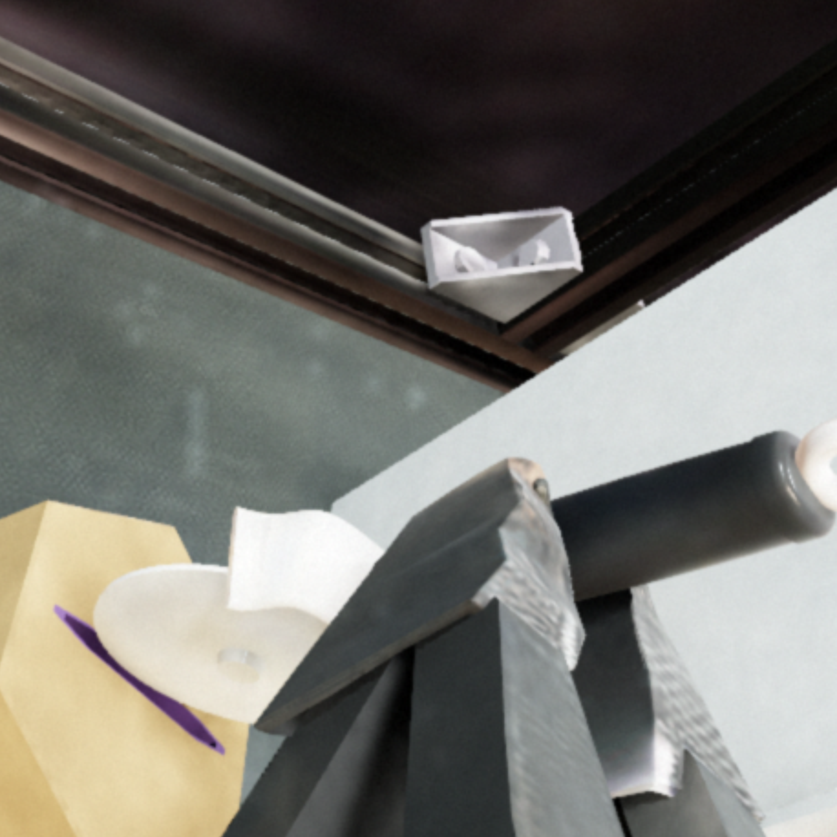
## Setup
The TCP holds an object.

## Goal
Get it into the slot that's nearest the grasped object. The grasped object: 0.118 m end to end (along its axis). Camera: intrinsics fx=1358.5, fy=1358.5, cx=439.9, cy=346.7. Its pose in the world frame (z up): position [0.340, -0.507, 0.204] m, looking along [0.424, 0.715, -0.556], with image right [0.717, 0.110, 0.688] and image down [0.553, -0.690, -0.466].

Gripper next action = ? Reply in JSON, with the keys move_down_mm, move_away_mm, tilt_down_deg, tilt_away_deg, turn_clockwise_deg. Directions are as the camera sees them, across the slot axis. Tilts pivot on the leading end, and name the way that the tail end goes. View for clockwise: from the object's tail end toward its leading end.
{"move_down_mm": 0.6, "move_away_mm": 2.2, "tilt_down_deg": -2, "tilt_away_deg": 15, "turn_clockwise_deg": 0}
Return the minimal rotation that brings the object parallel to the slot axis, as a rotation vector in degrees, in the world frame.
[-12, 9, 3]
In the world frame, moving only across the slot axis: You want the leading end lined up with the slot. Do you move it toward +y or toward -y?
+y
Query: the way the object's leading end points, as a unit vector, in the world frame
[-0.14, 0.09, -0.99]
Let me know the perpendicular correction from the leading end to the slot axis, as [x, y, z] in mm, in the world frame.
[1.9, 1.1, -0.7]
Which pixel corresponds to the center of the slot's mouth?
(144, 684)
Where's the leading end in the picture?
(144, 680)
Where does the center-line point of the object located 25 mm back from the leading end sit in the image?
(264, 646)
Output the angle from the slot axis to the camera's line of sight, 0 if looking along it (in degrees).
56
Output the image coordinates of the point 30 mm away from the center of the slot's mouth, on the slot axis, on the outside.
(317, 625)
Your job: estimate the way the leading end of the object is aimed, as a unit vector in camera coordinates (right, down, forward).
[-0.77, 0.32, 0.55]
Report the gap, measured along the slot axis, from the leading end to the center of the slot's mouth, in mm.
1.7
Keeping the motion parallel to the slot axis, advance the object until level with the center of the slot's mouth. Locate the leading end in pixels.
(134, 683)
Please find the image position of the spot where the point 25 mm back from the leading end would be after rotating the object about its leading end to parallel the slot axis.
(289, 630)
